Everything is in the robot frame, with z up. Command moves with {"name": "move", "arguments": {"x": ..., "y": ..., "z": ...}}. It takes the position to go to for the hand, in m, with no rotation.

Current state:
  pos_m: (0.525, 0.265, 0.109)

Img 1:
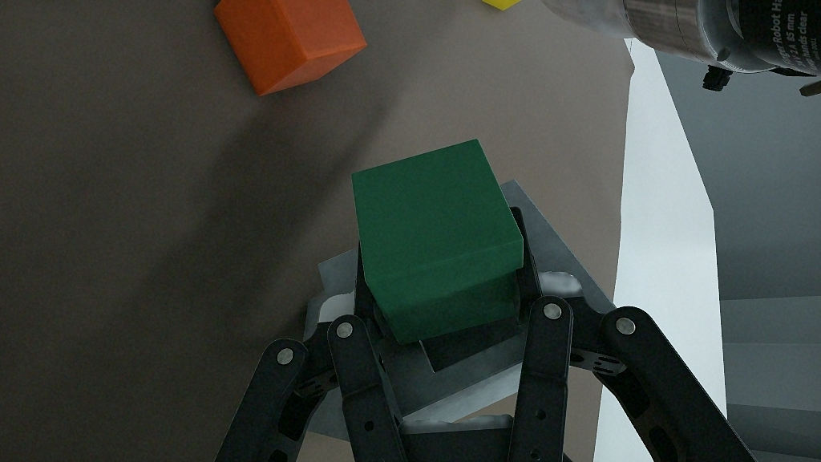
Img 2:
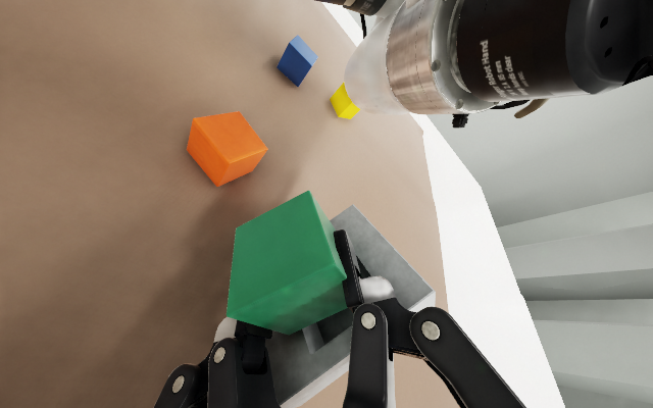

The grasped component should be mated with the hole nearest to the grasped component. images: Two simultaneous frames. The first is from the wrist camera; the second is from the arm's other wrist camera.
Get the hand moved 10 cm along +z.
{"name": "move", "arguments": {"x": 0.525, "y": 0.265, "z": 0.209}}
